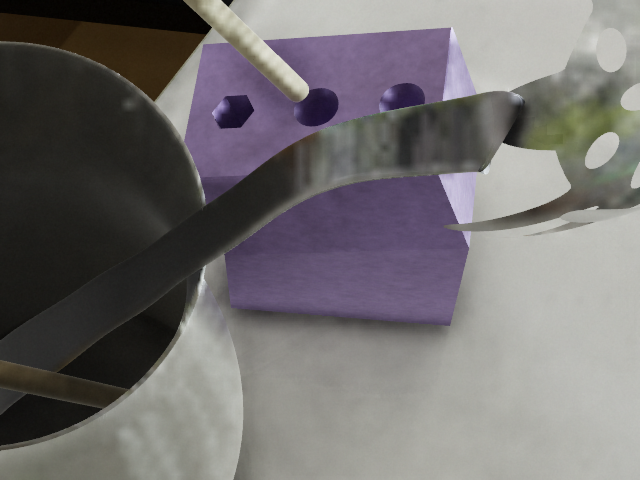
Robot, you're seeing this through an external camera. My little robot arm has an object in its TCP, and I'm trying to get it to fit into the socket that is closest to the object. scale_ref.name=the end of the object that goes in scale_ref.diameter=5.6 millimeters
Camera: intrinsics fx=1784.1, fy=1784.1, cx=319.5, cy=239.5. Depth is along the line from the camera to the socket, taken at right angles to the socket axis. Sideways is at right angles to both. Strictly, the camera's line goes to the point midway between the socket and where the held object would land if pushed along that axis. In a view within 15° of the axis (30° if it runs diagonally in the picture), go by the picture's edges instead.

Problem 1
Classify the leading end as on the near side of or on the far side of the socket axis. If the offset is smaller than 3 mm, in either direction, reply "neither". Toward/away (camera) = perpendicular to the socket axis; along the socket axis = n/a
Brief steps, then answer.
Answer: Leading end at [302, 94], socket at [316, 107]
Gap along the axis ≈ 5.2 mm
Pushed straight in, it lands at [308, 107]
Its miss has a component of 3.3 px to the far side
Scale that way ≈ 3.3 px/mm
Offset = 3.3 / 3.3 = 1.0 mm
Answer: neither

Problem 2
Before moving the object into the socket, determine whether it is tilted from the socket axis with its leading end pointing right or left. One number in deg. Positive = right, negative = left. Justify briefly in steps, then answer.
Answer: Leading end at [302, 94]
30 mm back along its center line: [222, 19]
If it were straight, that would be at [263, 17]
The difference has a component of 37.6 px left
At about 4.51 px/mm, that's 37.6 / 4.51 = 8.3 mm
Its rear end leans asin(8.3 / 30) = 16° that way, so its leading end points right
Answer: 16

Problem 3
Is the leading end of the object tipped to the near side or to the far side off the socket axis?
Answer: Near side
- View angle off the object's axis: 54°
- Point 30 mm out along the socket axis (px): [278, 31]
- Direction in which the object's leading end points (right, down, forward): [0.59, 0.51, 0.63]
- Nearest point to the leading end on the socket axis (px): [310, 94]
